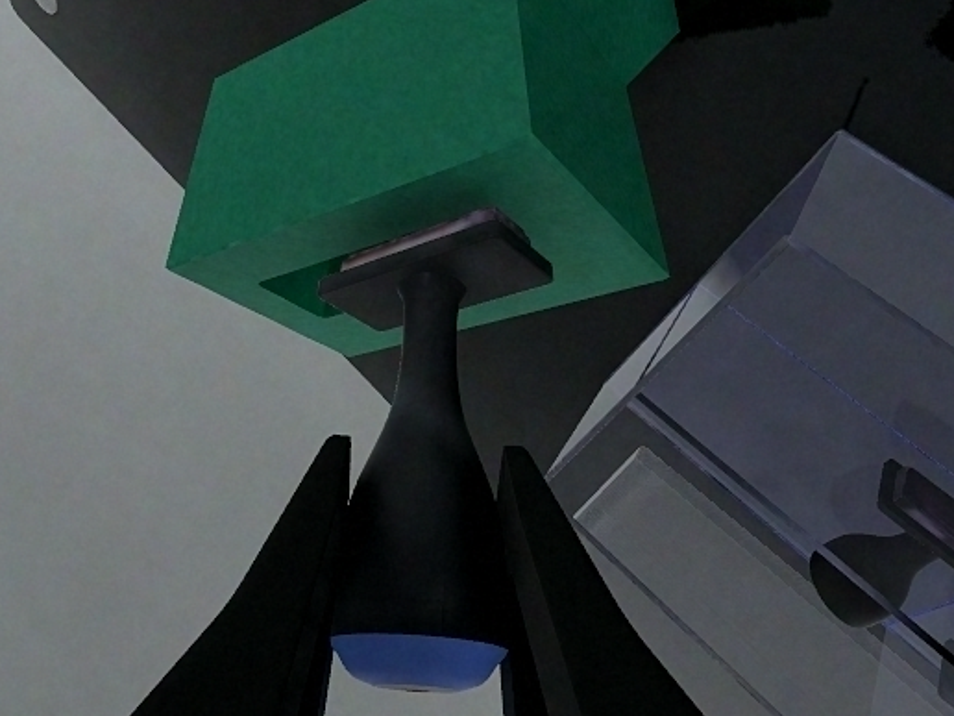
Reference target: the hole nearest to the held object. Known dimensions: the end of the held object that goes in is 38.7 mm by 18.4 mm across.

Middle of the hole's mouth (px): [365, 279]
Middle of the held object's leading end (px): [433, 245]
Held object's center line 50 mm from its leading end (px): [420, 585]
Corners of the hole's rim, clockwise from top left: [254, 283], [418, 230], [480, 274], [323, 319]
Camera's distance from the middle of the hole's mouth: 16.1 cm
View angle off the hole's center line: 65°
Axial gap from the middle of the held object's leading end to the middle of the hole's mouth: 5.6 mm
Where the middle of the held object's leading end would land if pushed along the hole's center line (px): [433, 217]
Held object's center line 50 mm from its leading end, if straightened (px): [433, 588]

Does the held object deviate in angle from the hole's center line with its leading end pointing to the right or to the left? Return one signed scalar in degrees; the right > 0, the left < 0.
2

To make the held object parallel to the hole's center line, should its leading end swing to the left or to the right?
Left

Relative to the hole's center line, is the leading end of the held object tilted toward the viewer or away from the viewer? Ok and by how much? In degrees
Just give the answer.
Away, 2°

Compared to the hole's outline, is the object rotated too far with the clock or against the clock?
against

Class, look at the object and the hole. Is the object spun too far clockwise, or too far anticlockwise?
anticlockwise

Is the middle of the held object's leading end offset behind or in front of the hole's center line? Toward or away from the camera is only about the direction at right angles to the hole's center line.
In front
